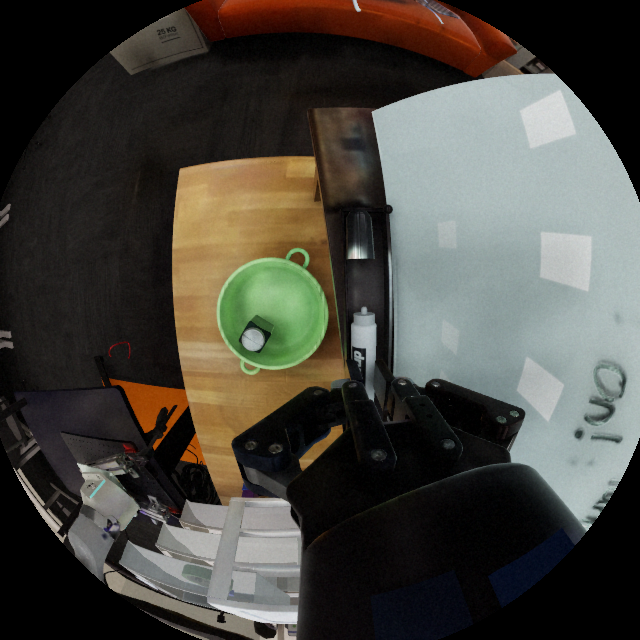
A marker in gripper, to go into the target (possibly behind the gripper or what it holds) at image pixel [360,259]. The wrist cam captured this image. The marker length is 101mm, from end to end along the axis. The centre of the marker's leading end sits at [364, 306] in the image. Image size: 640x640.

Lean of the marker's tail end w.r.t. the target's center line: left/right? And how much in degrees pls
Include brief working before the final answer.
Leading end at [364, 306]
50 mm back along its center line: [363, 374]
If it were straight, that would be at [363, 374]
The difference has a component of 0.2 px right
At about 1.36 px/mm, that's 0.2 / 1.36 = 0.1 mm
Its tail end leans asin(0.1 / 50) = 0° that way
So: 0°

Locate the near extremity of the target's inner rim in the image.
[360, 258]

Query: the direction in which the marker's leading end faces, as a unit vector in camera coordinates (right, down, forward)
[-0.05, -0.98, -0.21]

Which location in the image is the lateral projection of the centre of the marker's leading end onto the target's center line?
[361, 306]

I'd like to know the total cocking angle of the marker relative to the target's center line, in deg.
1
